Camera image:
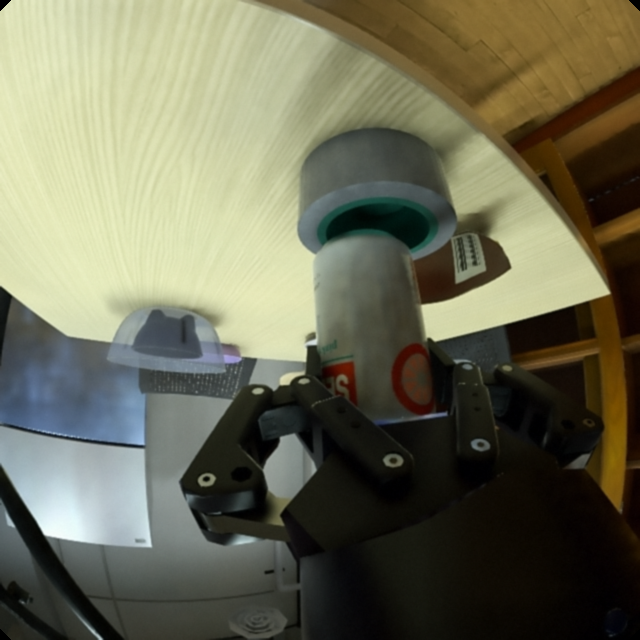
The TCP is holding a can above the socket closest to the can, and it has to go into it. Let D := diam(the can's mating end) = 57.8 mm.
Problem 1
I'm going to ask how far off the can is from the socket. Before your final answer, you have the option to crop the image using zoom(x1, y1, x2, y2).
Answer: zoom(190, 170, 490, 470)
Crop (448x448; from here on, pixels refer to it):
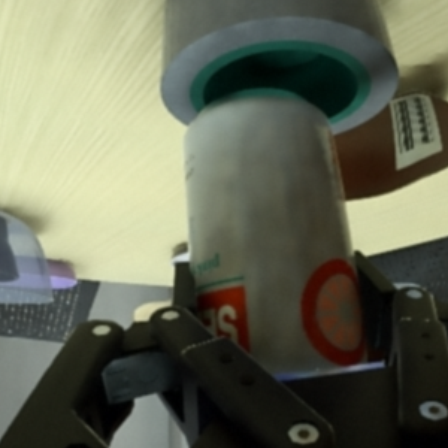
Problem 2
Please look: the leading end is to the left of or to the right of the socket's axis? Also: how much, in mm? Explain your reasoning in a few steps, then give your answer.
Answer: Leading end at (254, 120), socket at (280, 95)
Gap along the axis ≈ 7.8 mm
Pushed straight in, it lands at (253, 103)
Its miss has a component of 28.4 px to the left
Scale that way ≈ 2.53 px/mm
Offset = 28.4 / 2.53 = 11.2 mm
Answer: 11.2 mm left
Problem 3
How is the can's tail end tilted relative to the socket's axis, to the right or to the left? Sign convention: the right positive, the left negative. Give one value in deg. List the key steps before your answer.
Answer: Leading end at (254, 120)
50 mm back along its center line: (269, 243)
If it were straight, that would be at (260, 245)
The difference has a component of 9.6 px to the right
At about 2.8 px/mm, that's 9.6 / 2.8 = 3.4 mm
Its tail end leans asin(3.4 / 50) = 4° that way, so its leading end points to the left
Answer: 4
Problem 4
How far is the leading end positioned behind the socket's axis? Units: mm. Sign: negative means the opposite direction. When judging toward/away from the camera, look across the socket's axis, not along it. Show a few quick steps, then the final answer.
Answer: Leading end at (254, 120), socket at (280, 95)
Gap along the axis ≈ 7.8 mm
Pushed straight in, it lands at (253, 103)
Its miss has a component of 5.7 px away from the viewer
Scale that way ≈ 1.26 px/mm
Offset = 5.7 / 1.26 = 4.5 mm
Answer: 4.5
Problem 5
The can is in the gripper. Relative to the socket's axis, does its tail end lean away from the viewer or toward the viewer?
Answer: Toward
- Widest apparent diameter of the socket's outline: 156 px
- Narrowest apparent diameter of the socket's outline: 79 px
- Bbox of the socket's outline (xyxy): [202, 49, 358, 130]
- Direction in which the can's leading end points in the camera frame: [-0.06, -0.95, 0.30]
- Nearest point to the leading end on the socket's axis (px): (282, 112)
